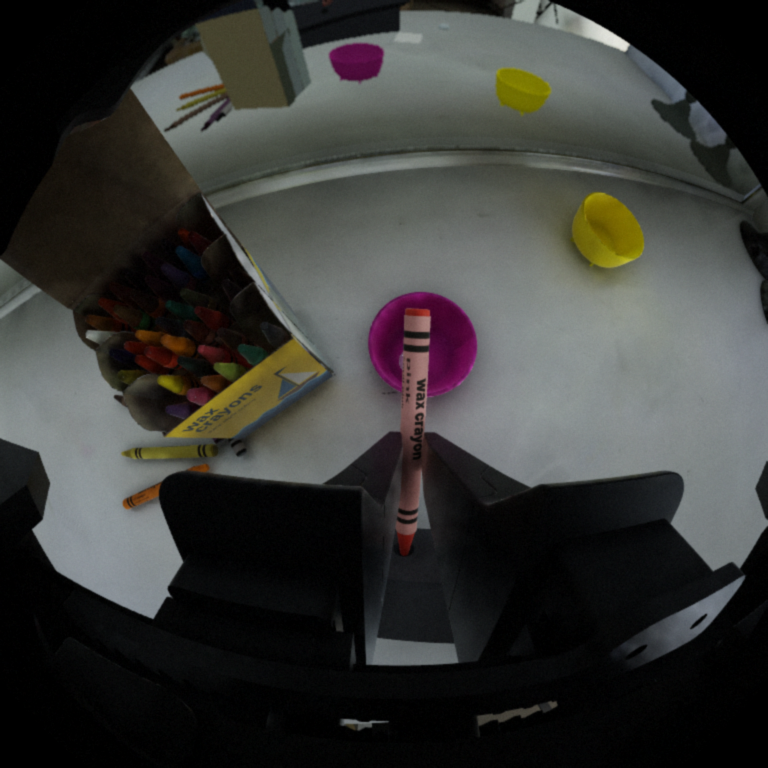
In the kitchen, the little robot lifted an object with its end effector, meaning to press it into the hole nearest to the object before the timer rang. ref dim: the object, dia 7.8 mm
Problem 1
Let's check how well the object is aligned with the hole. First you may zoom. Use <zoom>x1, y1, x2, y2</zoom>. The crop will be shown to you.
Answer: <zoom>370, 510, 480, 620</zoom>
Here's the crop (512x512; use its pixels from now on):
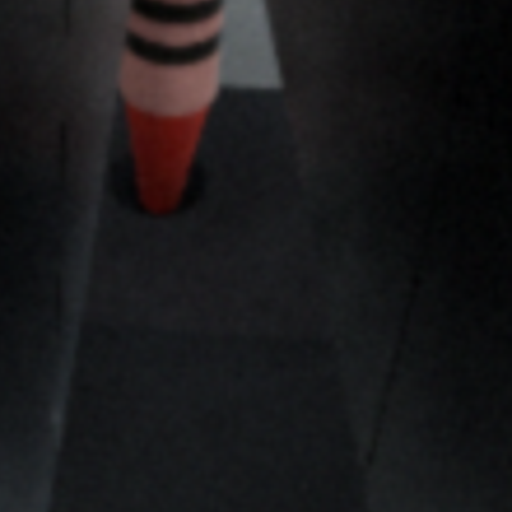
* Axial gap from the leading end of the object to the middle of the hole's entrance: 6.2 mm
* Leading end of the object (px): [159, 203]
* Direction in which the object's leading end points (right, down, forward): [-0.02, 0.97, 0.24]
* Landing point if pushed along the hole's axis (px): [157, 248]
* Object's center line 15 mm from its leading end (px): [169, 69]
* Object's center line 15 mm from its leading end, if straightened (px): [162, 80]
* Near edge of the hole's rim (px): [156, 216]
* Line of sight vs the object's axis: 47.1°
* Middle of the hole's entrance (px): [157, 180]
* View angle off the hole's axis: 42.9°
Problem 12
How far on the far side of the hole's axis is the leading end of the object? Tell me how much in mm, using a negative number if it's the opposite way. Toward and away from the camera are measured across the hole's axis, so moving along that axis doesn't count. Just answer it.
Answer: -8.5
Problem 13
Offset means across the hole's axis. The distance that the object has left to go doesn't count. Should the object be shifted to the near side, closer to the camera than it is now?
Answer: No
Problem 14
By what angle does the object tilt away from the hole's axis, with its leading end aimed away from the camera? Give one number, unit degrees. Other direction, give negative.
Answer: -5.0
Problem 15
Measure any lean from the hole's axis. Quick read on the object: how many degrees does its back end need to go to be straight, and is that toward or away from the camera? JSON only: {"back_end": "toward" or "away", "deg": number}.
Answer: {"back_end": "toward", "deg": 5.0}
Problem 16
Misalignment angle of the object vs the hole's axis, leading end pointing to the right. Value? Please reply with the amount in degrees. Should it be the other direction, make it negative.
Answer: -1.9
